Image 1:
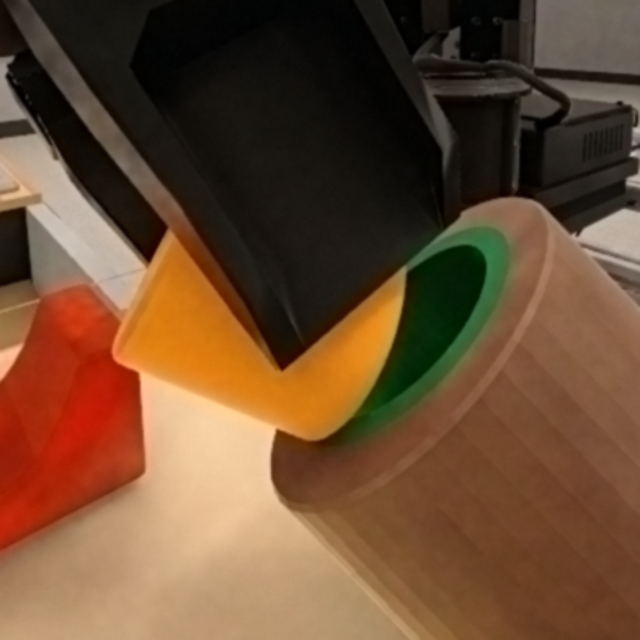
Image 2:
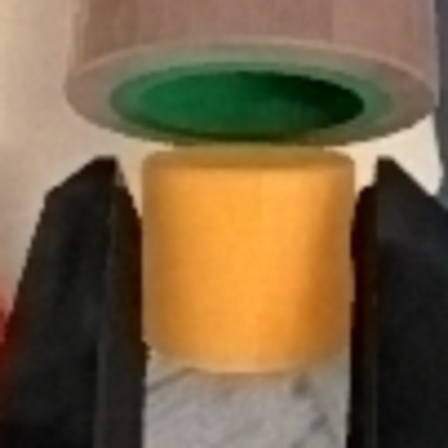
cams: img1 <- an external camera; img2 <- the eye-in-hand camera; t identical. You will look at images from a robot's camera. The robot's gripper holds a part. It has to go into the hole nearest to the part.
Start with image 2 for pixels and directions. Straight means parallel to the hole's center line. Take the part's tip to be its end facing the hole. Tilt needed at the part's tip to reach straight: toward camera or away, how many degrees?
Away, 21°
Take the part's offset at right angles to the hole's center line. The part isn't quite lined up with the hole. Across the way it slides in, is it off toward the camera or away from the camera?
away
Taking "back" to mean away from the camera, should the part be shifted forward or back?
forward
